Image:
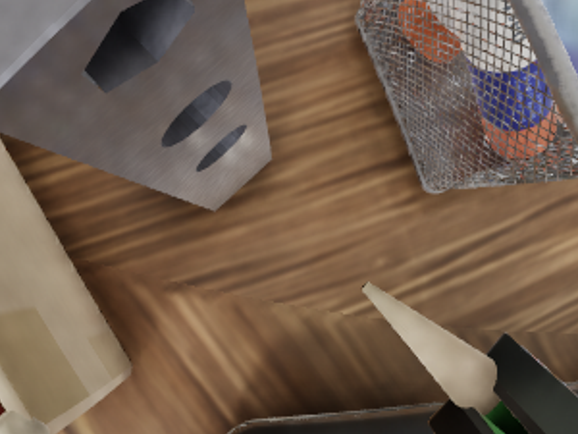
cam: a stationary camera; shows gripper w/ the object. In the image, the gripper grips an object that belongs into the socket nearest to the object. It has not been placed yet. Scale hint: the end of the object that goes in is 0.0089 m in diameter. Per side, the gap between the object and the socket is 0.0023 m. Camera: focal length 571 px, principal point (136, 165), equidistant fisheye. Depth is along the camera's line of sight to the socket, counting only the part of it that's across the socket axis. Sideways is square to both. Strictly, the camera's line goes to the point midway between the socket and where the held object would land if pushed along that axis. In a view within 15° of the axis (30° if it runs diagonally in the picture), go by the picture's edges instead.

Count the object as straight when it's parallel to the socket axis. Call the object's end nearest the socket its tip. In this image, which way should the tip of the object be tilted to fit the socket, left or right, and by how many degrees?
Right, 8 degrees
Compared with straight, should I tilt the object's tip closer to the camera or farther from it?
Closer to the camera.
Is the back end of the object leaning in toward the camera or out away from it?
toward
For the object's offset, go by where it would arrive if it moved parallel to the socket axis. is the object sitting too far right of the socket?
yes
